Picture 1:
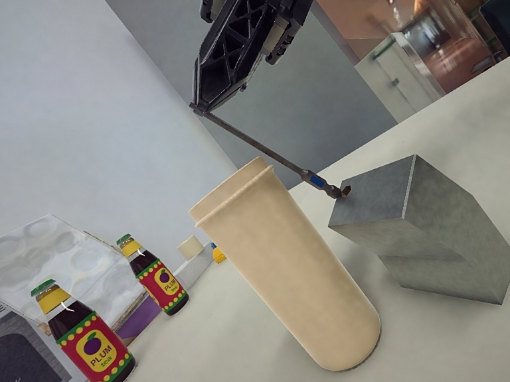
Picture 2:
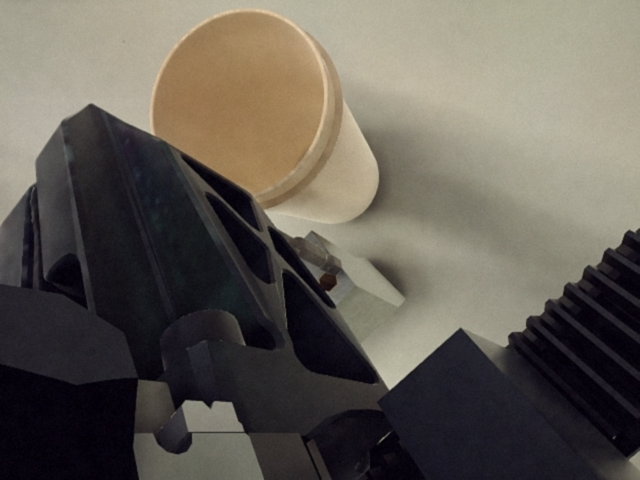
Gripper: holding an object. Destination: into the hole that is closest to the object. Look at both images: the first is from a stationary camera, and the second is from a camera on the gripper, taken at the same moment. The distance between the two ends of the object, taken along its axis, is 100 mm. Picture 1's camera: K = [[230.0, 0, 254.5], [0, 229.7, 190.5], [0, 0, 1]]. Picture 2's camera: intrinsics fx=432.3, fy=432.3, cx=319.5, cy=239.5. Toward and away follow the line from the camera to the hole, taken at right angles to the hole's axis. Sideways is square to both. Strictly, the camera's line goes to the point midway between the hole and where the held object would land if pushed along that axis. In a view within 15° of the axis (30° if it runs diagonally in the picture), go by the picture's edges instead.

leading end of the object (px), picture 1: (338, 194)
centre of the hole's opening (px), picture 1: (346, 191)
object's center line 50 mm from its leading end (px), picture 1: (269, 152)
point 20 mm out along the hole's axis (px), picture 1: (319, 174)
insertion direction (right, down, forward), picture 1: [0.85, 0.48, 0.21]
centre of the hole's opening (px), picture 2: (327, 281)
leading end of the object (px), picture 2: (335, 267)
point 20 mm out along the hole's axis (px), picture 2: (297, 266)
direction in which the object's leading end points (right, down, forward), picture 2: [0.53, 0.32, 0.79]
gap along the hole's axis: 0.5 mm
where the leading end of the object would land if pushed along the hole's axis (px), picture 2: (336, 267)
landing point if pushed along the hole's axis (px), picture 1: (339, 195)

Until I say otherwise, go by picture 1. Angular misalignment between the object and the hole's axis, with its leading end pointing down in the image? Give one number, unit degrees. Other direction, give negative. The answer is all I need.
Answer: 0

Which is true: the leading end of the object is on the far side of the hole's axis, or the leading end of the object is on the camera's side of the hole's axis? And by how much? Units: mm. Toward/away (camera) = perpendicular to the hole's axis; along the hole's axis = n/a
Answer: far side, 3.9 mm

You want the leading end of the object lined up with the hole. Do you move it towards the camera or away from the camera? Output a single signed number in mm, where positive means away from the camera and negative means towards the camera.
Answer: -3.9

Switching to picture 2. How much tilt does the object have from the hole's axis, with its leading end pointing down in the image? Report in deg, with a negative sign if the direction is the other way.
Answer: 0
